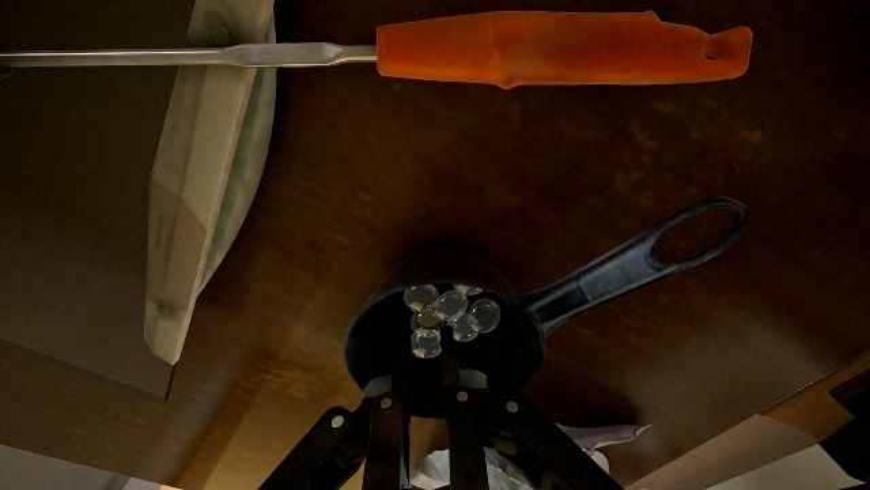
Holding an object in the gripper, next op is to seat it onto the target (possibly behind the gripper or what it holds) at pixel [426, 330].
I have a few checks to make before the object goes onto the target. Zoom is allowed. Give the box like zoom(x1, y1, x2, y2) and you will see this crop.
zoom(340, 280, 480, 420)
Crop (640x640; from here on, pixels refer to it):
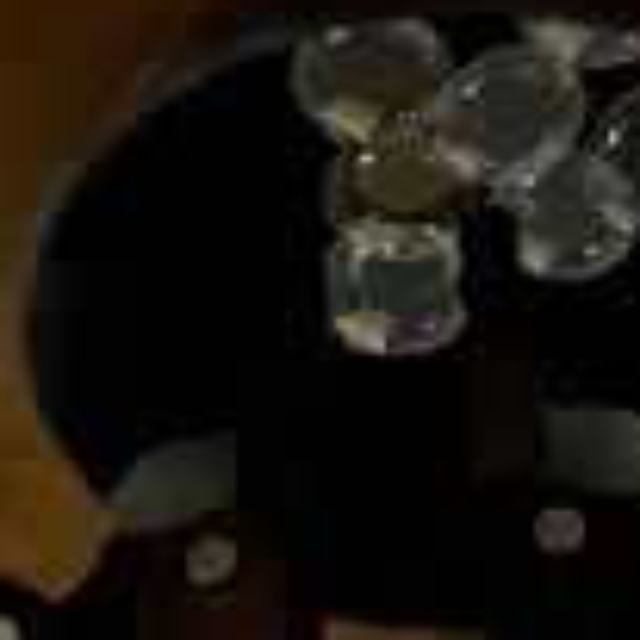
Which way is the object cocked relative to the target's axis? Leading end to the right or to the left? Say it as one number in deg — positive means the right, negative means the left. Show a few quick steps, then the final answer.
Leading end at [396, 264]
10 mm back along its center line: [397, 334]
If it were straight, that would be at [391, 332]
The difference has a component of 6.4 px to the right
At about 8.93 px/mm, that's 6.4 / 8.93 = 0.7 mm
Its tail end leans asin(0.7 / 10) = 4° that way, so its leading end points to the left
So: -4
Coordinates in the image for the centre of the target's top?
[397, 228]
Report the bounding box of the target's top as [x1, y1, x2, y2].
[350, 193, 444, 262]
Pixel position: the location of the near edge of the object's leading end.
[400, 211]
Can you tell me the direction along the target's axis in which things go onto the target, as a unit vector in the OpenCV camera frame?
[0.03, -0.50, 0.86]
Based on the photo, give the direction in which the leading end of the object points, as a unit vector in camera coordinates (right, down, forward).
[-0.04, -0.54, 0.84]
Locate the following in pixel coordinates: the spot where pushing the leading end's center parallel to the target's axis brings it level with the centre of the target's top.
[398, 231]
